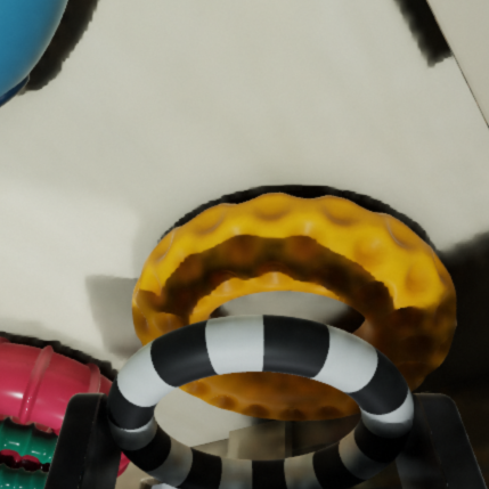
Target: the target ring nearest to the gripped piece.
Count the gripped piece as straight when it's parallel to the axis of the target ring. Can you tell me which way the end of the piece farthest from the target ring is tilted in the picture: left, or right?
Right
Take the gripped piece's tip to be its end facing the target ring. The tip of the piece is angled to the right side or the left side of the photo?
It is angled to the left side.
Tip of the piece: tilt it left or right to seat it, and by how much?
Right by 4.6°
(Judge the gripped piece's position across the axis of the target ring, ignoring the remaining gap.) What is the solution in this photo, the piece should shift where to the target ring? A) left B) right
B
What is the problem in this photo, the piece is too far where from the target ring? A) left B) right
A
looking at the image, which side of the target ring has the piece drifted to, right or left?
left
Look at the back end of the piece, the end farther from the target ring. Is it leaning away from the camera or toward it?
Toward it
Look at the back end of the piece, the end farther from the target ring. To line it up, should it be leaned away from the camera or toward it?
Away
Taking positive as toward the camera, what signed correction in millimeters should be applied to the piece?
-21.0 mm
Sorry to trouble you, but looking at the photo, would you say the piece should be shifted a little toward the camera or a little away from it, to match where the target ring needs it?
away
